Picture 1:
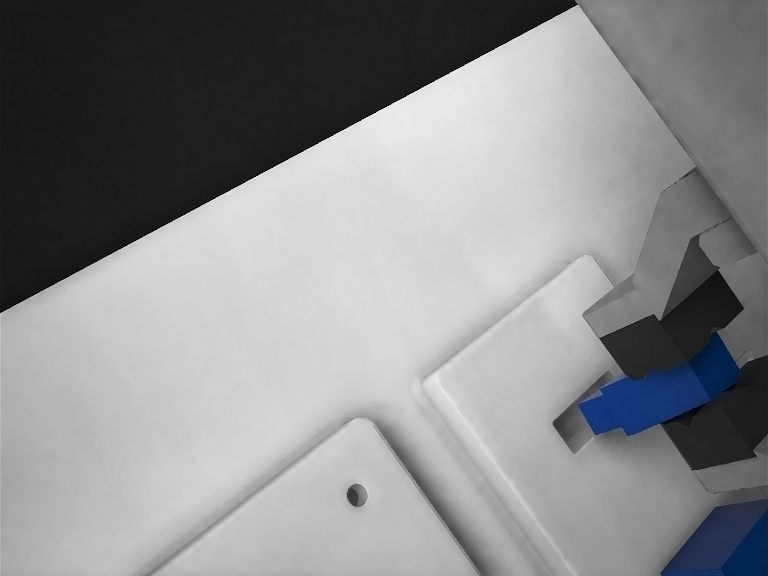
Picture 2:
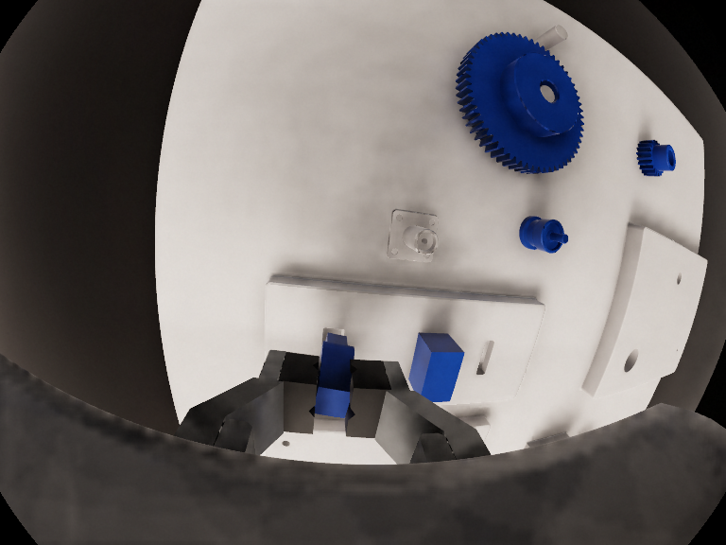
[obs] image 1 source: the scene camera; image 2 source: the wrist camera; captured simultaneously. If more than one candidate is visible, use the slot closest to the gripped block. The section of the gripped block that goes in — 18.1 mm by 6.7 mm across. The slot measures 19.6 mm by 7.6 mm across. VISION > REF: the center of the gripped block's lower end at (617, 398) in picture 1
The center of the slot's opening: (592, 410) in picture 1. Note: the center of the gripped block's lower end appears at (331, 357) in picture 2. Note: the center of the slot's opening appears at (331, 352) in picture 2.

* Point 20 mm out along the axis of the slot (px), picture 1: (661, 387)
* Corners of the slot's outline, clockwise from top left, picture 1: (551, 422), (609, 369), (631, 399), (574, 455)
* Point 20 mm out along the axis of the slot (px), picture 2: (332, 383)
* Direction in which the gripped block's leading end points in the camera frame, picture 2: [-0.10, -0.23, 0.97]
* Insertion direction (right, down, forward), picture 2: [-0.10, -0.23, 0.97]
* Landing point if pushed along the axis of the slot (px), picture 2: (331, 348)
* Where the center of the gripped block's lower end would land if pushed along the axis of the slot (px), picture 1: (596, 405)
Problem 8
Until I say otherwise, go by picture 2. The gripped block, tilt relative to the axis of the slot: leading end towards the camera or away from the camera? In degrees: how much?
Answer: 0 degrees
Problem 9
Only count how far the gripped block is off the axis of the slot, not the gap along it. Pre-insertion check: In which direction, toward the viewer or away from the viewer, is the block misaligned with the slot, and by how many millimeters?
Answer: Toward the viewer, 2 mm
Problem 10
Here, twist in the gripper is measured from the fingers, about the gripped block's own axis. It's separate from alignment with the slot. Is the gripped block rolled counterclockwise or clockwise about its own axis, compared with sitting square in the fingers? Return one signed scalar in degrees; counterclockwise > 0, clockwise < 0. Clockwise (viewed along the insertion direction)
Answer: -6
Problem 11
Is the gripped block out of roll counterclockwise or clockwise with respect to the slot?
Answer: Clockwise
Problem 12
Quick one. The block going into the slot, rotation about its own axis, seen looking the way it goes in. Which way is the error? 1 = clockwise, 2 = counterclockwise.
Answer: 1
